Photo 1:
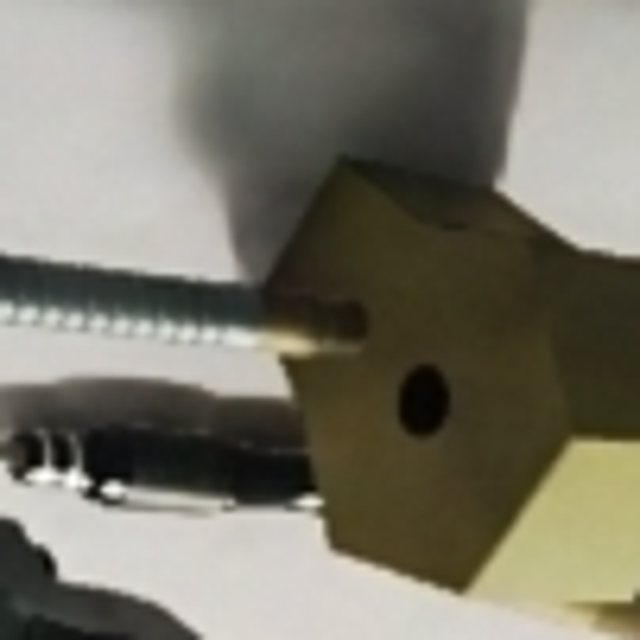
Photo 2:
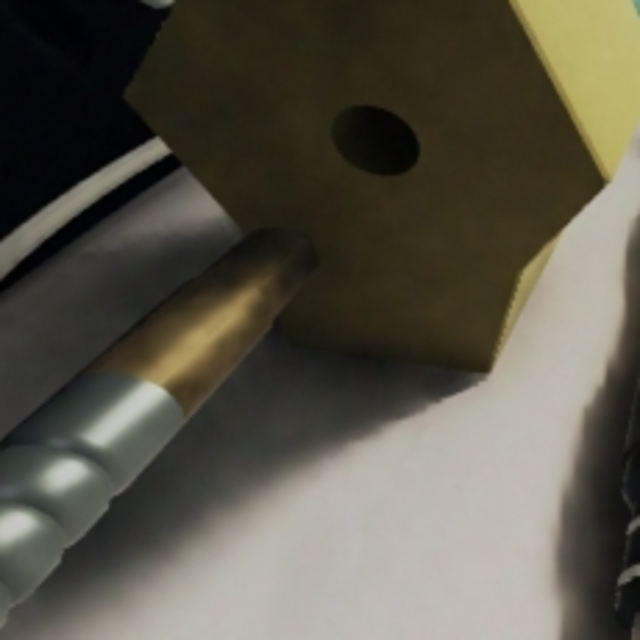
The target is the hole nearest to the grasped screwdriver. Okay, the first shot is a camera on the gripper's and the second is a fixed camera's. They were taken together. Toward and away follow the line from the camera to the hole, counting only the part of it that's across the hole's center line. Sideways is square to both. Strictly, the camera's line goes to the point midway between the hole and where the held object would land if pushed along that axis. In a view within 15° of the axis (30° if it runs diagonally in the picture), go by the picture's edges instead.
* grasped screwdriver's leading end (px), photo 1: x=357, y=327
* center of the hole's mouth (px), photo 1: x=423, y=402
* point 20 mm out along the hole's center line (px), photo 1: x=302, y=387
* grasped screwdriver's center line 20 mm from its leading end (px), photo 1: x=230, y=315
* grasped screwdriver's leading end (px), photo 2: x=289, y=245
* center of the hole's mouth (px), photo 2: x=375, y=141
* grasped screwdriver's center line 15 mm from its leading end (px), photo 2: x=158, y=373
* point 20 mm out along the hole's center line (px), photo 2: x=220, y=274
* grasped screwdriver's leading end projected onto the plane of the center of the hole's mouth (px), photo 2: x=343, y=196
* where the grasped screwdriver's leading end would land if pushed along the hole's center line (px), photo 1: x=405, y=334

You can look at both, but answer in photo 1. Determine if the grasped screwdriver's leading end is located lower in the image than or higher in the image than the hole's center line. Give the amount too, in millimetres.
8 mm higher

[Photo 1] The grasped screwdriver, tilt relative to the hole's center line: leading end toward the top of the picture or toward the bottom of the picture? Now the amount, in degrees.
3 degrees up

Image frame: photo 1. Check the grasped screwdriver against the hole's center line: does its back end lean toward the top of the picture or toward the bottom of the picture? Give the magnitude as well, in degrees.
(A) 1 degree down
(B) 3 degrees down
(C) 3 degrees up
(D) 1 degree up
B

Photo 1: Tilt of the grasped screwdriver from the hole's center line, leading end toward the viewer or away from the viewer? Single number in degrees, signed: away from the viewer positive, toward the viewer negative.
-1

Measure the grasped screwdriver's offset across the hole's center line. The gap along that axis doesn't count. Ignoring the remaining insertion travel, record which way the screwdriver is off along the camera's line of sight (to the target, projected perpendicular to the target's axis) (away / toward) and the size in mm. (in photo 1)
Away, 5 mm

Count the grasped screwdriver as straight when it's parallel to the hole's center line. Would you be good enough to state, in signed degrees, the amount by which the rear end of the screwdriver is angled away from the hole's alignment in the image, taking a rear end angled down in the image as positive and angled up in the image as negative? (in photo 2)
+2°

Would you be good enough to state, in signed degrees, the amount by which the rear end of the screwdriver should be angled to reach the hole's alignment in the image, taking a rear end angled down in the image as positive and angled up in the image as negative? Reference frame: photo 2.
-2°
